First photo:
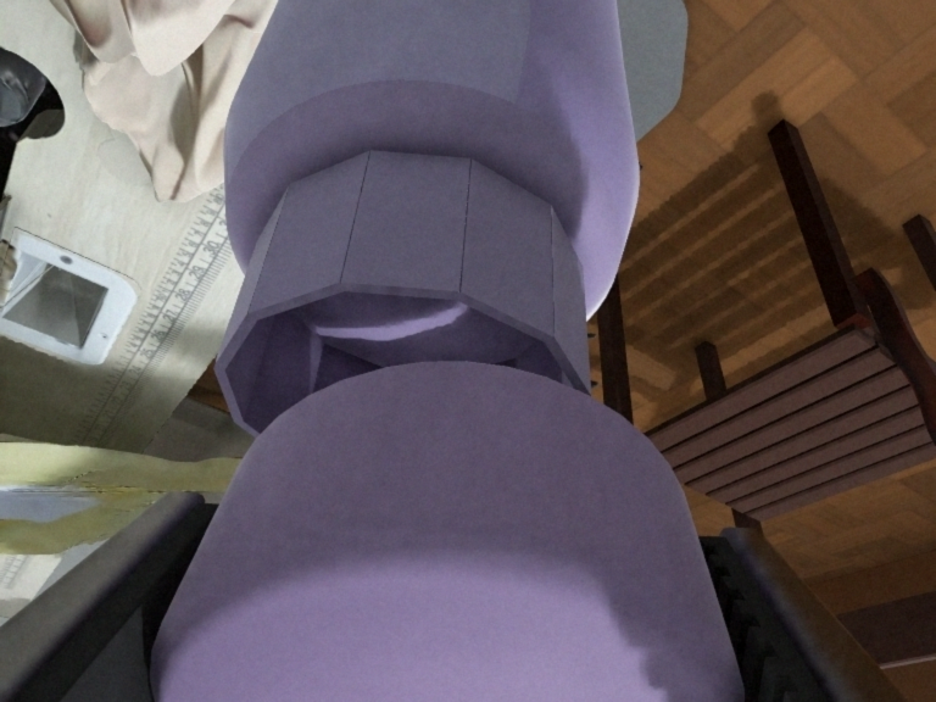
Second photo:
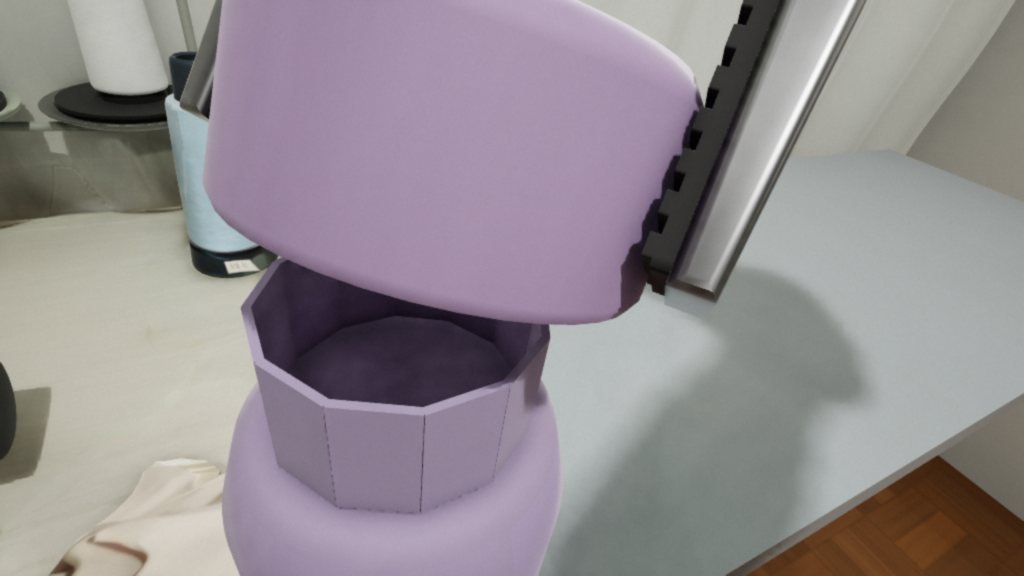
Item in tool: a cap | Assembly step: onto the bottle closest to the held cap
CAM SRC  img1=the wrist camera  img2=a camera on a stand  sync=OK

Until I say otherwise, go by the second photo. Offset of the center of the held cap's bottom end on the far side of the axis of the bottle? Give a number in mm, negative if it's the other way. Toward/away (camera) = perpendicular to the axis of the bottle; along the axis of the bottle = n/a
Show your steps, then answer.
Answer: The second photo: leading end at (439, 236), bottle at (406, 298)
The first photo: leading end at (457, 545), bottle at (403, 410)
Let g be the gap along the axis, d the offset away from the second photo's camera, and s the offset to the right in the second photo
s ≈ 4.6 mm
In the second photo it looks 8.5 mm out along the axis: 0.79 g + 0.61 d - 0.02 s = 8.5
In the first photo it looks 15.8 mm out along the axis: 0.84 g - 0.4 d - 0.36 s = 15.8
Solving: g = 17.0 mm, d = -7.9 mm
So: -7.9

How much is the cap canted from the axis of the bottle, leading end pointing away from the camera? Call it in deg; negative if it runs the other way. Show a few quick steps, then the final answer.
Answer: If it were straight, the cap would be seen about 59° from end-on
It's seen about 77° from end-on
Its rear end leans 77 - 59 = 18° further from the camera, so its leading end points nearer to the camera
So: -18

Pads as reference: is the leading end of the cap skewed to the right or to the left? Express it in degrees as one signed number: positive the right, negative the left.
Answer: -1

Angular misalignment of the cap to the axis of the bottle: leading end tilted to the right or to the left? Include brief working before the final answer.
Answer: Leading end at (439, 236)
20 mm back along its center line: (477, 86)
If it were straight, that would be at (447, 85)
The difference has a component of 33.6 px to the right
At about 8.38 px/mm, that's 33.6 / 8.38 = 4.0 mm
Its rear end leans asin(4.0 / 20) = 12° that way, so its leading end points to the left
So: left
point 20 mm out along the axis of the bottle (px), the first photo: (385, 553)
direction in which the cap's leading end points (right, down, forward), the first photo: [0.05, -0.52, 0.85]
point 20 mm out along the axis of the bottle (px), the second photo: (407, 188)
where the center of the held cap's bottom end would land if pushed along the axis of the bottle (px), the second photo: (434, 329)
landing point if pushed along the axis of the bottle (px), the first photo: (465, 428)
